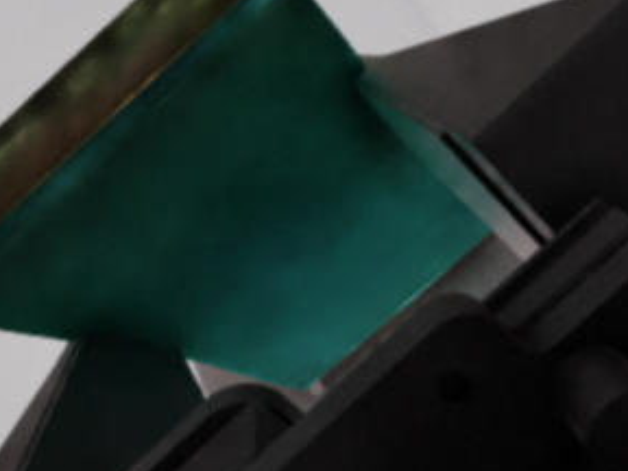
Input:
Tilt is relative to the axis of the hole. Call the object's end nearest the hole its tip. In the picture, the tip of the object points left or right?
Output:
right
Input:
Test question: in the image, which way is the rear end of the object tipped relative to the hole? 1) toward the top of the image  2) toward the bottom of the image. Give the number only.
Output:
1
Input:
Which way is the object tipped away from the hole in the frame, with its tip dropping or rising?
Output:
dropping
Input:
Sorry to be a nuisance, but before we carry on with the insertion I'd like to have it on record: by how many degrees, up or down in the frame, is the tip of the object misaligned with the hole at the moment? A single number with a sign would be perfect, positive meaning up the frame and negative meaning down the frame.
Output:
-10.7°
